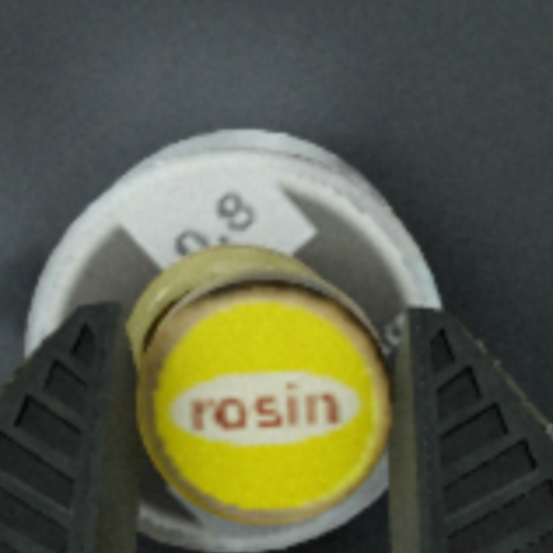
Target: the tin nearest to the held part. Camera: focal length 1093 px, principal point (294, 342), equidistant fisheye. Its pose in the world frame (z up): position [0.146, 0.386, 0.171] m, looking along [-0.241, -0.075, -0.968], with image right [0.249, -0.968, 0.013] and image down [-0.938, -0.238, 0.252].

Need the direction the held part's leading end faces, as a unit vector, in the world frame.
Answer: [0.01, -0.01, -1.00]
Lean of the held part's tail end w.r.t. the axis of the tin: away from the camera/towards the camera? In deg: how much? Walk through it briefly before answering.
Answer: If it were straight, the held part would be seen about 17° from end-on
It's seen about 18° from end-on
Its tail end leans 18 - 17 = 1° away from the camera, so its leading end points towards the camera
=> 1° away
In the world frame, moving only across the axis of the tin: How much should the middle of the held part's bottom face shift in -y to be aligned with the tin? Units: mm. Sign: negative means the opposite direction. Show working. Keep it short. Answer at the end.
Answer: Move right ≈ -4.0 mm, along [0.16, -0.99, 0.00]
Move away from the camera ≈ -0.2 mm, along [-0.99, -0.16, 0.00]
y: -4.0 × -0.99 + -0.2 × -0.16 = 4.0 mm
=> -4.0
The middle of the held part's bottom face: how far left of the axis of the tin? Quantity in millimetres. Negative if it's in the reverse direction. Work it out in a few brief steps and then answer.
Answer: Leading end at (266, 389), tin at (234, 376)
Gap along the axis ≈ 3.2 mm
Pushed straight on, it lands at (266, 381)
Its miss has a component of 32.7 px right
Scale that way ≈ 8.08 px/mm
Offset = 32.7 / 8.08 = 4.0 mm
=> -4.0
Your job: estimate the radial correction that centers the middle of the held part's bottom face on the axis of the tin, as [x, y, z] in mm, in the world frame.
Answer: [-0.4, 4.0, 0.0]
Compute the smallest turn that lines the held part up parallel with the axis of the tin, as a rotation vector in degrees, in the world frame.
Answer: [0, 1, 0]
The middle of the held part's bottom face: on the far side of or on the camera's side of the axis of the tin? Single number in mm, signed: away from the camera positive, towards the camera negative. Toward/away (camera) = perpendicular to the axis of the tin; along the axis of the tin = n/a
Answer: +0.2
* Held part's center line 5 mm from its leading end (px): (265, 402)
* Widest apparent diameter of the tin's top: 217 px
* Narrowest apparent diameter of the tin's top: 206 px
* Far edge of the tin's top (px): (225, 477)
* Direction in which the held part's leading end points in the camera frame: [0.00, -0.26, 0.96]
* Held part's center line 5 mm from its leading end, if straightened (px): (265, 401)
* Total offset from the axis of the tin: 4.1 mm
